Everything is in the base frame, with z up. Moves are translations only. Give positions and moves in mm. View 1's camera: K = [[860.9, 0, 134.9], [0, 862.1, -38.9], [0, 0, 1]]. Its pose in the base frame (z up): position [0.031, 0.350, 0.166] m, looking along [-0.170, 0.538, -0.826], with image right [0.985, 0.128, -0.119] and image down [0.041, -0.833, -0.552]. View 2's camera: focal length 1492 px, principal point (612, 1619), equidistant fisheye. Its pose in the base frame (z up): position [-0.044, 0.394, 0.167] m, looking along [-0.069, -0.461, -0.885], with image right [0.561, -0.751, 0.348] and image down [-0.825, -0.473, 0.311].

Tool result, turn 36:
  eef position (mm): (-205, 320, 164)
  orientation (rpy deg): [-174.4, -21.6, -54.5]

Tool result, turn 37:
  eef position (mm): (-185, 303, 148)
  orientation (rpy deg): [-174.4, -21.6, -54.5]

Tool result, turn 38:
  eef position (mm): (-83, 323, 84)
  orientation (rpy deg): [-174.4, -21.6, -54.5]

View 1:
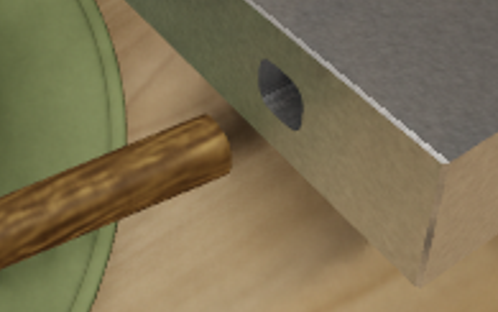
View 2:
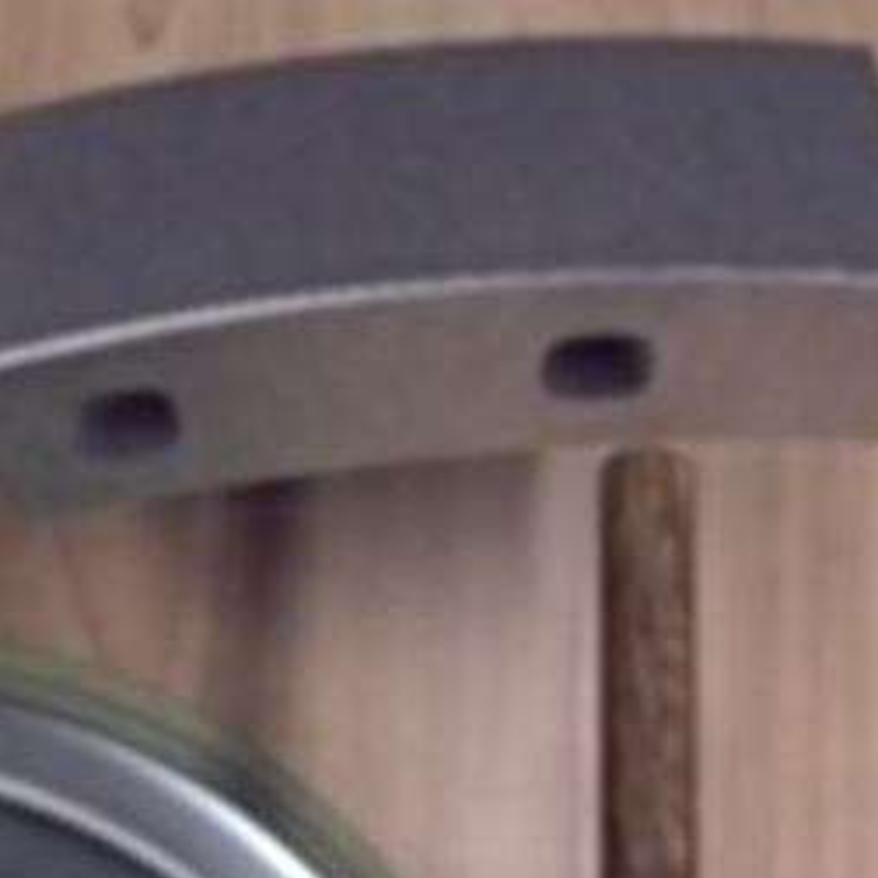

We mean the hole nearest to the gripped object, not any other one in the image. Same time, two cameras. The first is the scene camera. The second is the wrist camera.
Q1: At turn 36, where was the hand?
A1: (-205, 320, 164)
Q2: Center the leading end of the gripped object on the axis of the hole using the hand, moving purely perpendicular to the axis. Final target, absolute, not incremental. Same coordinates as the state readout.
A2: (-85, 325, 83)
